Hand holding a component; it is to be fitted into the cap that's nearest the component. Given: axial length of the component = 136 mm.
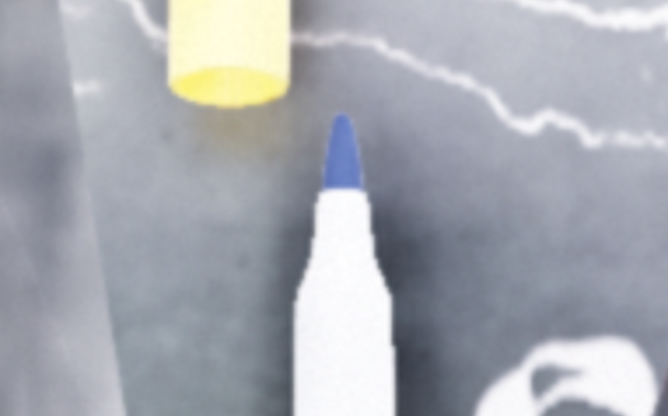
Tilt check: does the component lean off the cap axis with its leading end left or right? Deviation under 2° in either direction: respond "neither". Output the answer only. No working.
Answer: neither

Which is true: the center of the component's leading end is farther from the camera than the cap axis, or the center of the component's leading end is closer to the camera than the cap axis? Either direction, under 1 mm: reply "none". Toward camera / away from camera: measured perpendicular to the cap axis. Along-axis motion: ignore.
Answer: Closer

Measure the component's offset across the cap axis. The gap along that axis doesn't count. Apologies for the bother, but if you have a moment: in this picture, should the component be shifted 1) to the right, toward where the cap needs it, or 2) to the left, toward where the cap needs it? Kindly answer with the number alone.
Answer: 2

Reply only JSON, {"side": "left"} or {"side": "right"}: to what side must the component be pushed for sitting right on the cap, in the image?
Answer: {"side": "left"}
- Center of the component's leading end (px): (342, 113)
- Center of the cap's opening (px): (228, 87)
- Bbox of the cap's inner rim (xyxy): [177, 69, 279, 104]
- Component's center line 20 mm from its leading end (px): (343, 339)
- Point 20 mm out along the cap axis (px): (224, 305)
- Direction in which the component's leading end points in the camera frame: [0.02, -0.97, 0.24]
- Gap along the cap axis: 3 mm
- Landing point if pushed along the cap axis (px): (342, 79)
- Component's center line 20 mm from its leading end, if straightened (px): (343, 339)
